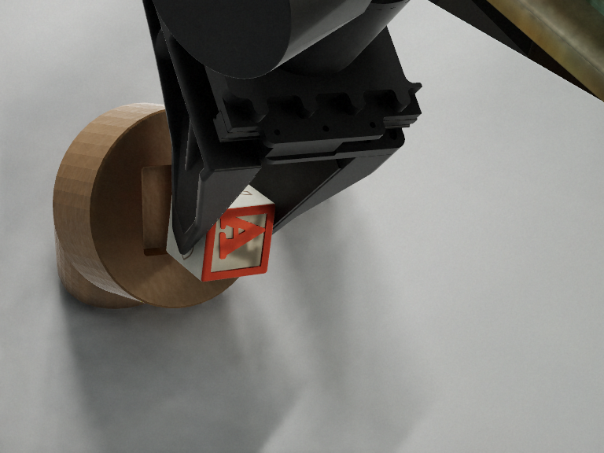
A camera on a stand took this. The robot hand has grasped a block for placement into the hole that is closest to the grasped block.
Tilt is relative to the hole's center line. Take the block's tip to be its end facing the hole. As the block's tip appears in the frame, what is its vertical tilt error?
Tip tilted up

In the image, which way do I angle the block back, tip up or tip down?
Tip down

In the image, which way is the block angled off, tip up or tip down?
Tip up

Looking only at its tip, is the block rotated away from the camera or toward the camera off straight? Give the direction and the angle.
Toward the camera, 4.3°

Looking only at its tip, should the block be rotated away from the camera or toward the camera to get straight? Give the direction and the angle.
Away from the camera, 4.3°

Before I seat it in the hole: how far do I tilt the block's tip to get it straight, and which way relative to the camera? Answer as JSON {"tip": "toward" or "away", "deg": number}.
{"tip": "away", "deg": 4.3}
